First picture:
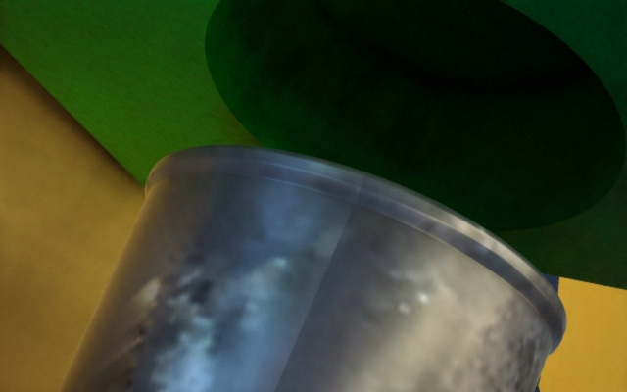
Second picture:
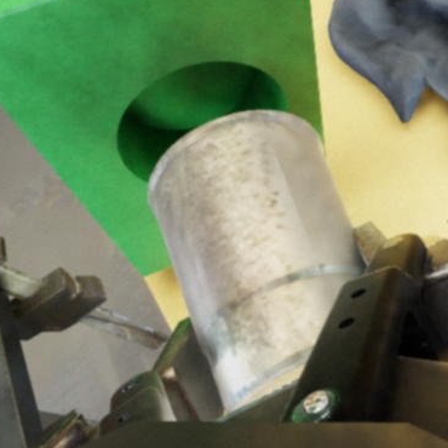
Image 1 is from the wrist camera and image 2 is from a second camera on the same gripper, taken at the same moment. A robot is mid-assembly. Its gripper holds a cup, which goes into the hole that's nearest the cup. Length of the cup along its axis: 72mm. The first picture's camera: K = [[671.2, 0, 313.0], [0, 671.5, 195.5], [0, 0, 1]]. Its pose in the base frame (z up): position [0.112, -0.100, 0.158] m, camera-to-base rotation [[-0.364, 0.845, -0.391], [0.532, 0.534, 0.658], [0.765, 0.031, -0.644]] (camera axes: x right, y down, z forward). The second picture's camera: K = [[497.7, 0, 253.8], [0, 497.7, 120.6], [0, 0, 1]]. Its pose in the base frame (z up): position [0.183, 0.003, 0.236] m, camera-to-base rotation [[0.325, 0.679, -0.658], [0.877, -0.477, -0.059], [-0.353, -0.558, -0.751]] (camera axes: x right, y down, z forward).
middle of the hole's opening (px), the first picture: [395, 123]
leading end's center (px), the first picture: [344, 263]
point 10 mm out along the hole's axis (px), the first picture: [374, 173]
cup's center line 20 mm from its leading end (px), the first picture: [297, 384]
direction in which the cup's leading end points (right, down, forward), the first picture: [0.36, -0.84, 0.41]
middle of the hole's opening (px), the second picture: [206, 133]
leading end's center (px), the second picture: [238, 178]
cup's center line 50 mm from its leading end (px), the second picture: [288, 308]
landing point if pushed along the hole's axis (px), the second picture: [221, 131]
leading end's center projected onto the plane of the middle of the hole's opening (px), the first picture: [394, 143]
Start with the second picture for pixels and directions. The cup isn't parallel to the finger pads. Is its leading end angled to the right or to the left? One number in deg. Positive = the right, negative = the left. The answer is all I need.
1
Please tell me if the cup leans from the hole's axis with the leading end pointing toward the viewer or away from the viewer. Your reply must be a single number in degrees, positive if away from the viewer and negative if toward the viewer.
1
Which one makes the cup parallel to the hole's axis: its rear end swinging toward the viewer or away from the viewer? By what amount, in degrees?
away, 1 degree
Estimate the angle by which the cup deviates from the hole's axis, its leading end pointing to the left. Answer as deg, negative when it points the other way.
1
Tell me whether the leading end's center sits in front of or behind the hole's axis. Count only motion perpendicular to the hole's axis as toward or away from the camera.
behind
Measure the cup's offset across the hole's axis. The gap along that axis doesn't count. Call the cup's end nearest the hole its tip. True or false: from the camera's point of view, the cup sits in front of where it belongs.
False
